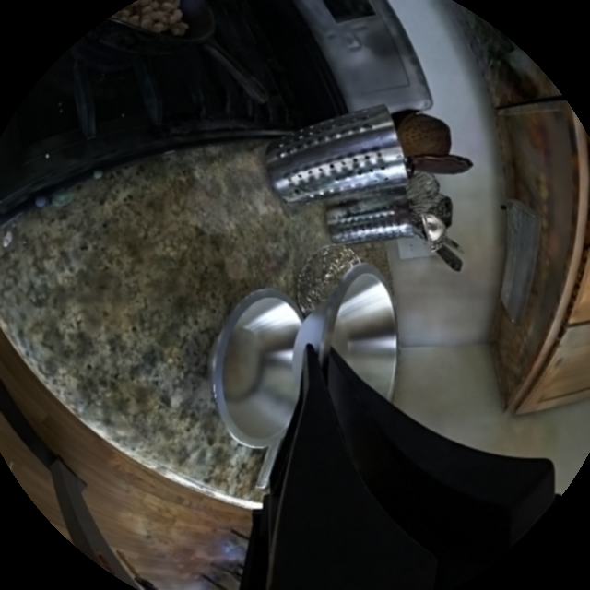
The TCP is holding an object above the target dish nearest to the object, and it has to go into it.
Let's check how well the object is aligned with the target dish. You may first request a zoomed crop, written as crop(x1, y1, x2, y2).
crop(190, 240, 470, 520)
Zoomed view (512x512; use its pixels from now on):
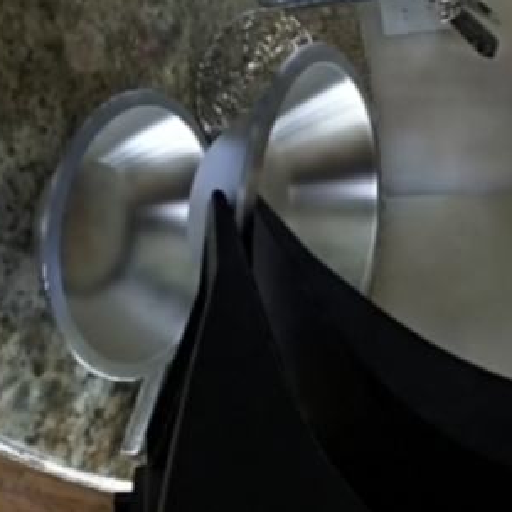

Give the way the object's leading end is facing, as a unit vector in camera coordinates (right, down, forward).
[-0.76, 0.07, 0.65]

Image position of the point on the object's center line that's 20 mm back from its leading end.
(276, 214)

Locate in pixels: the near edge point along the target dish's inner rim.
(60, 232)

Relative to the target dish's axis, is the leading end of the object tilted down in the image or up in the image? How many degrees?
3.7 deg up

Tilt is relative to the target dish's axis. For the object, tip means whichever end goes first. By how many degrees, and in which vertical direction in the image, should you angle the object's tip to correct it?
3.7° down

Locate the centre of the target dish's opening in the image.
(158, 238)

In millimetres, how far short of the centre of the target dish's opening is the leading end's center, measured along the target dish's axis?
35.0 mm

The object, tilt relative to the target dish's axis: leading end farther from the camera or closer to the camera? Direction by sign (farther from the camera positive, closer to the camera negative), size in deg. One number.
+10.7

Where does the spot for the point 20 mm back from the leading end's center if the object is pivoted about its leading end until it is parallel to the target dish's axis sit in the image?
(279, 212)

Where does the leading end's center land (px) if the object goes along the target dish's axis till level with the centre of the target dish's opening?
(174, 208)

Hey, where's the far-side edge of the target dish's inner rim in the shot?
(217, 239)

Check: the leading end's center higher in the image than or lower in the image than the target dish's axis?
Higher

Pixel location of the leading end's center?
(238, 211)

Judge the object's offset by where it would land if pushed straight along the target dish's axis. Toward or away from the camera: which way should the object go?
Toward the camera

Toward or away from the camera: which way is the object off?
Away from the camera

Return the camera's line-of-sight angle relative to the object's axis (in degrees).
56.0
